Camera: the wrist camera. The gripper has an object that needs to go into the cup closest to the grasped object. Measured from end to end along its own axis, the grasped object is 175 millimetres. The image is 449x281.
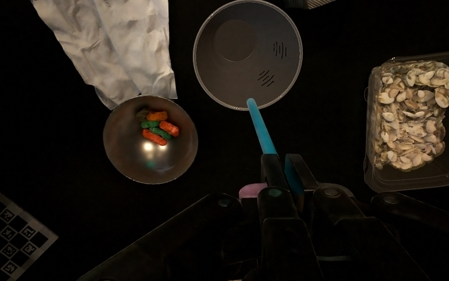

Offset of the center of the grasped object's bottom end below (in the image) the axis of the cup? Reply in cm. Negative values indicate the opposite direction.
3.27
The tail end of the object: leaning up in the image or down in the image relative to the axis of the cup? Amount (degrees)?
down, 1 deg
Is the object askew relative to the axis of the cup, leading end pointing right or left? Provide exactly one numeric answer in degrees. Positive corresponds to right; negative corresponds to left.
0
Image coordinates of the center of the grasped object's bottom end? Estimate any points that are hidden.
[250, 101]
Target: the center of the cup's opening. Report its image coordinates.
[248, 57]
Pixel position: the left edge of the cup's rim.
[195, 58]
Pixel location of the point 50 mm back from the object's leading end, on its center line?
[257, 120]
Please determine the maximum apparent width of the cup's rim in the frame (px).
108 px
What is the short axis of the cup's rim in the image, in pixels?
104 px
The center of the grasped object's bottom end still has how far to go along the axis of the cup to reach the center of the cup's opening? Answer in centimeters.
Hard to tell when looking along the axis: about 2.40 to 5.80 cm. A side view would settle it.
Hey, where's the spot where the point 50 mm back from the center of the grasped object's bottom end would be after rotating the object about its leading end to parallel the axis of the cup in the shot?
[257, 118]
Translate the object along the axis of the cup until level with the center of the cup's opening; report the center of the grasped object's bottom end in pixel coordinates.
[247, 94]
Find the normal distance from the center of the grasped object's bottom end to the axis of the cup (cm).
3.27 cm
